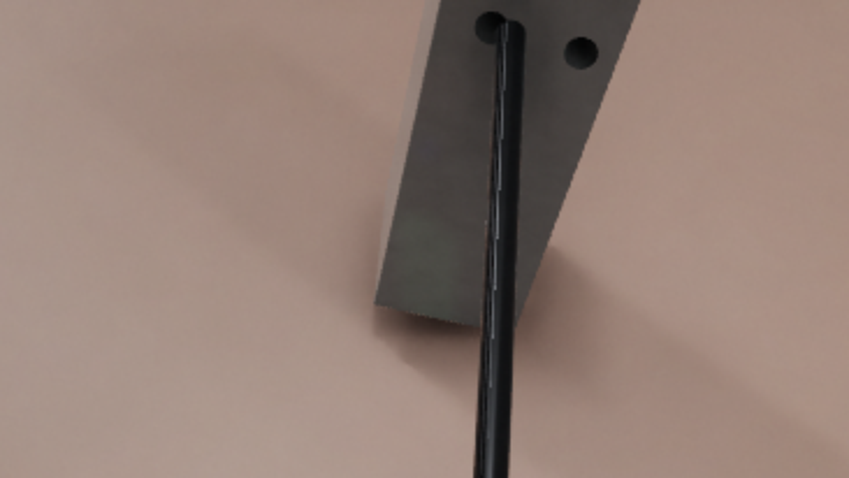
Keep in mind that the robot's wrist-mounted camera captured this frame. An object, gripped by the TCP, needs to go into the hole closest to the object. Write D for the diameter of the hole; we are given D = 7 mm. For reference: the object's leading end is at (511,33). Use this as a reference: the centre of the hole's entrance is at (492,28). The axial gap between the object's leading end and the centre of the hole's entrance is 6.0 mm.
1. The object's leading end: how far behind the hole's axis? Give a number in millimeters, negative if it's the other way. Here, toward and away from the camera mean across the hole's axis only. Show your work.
Leading end at (511,33), hole at (492,28)
Gap along the axis ≈ 6.0 mm
Pushed straight in, it lands at (511,13)
Its miss has a component of 16.7 px toward the viewer
Scale that way ≈ 4.86 px/mm
Offset = 16.7 / 4.86 = 3.4 mm
=> -3.4

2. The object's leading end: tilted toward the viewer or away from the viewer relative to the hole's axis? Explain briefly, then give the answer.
If it were straight, the object would be seen about 35° from end-on
It's seen about 39° from end-on
Its rear end leans 39 - 35 = 4° away from the viewer, so its leading end points toward the viewer
=> toward

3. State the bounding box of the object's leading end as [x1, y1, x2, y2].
[496, 19, 525, 46]

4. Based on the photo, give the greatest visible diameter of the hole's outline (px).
36

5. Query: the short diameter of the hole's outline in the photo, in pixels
33

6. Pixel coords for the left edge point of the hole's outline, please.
(474,27)

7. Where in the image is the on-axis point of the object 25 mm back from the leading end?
(506,130)

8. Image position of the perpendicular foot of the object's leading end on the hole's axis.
(491,48)

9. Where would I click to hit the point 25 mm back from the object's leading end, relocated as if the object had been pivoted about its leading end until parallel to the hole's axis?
(507,122)
